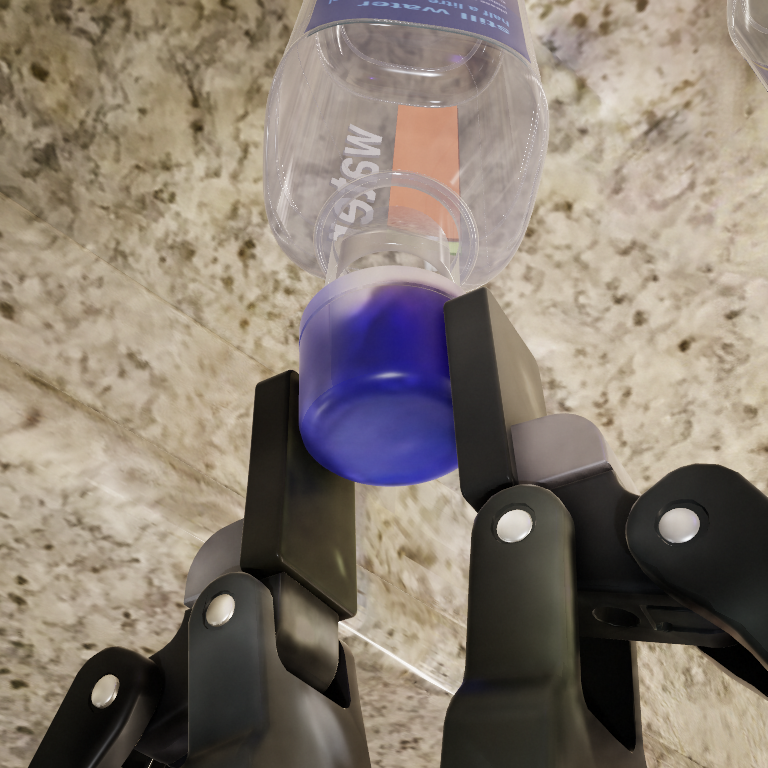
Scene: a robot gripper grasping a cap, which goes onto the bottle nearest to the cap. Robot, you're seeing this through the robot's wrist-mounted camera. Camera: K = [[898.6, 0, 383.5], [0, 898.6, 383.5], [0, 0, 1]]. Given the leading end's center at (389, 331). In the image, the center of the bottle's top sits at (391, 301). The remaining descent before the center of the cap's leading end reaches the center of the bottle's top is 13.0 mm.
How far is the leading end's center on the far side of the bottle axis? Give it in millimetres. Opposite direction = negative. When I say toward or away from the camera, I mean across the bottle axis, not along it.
-2.9
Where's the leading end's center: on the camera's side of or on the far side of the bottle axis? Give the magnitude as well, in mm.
Camera's side, 2.9 mm
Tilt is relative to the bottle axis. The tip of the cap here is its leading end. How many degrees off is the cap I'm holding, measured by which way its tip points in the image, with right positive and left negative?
-5.6°
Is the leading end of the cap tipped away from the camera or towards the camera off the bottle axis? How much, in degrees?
Towards, 8.6°
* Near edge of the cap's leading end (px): (396, 263)
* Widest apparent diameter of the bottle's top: 135 px
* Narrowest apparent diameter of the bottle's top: 111 px
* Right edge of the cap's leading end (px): (478, 331)
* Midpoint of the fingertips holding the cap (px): (397, 368)
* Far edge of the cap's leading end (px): (383, 389)
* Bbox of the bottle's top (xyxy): [324, 242, 459, 354]
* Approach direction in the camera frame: [0.05, -0.65, 0.76]
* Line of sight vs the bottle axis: 35.5°
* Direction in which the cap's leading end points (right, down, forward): [-0.04, -0.76, 0.65]
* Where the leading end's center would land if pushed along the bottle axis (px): (392, 288)
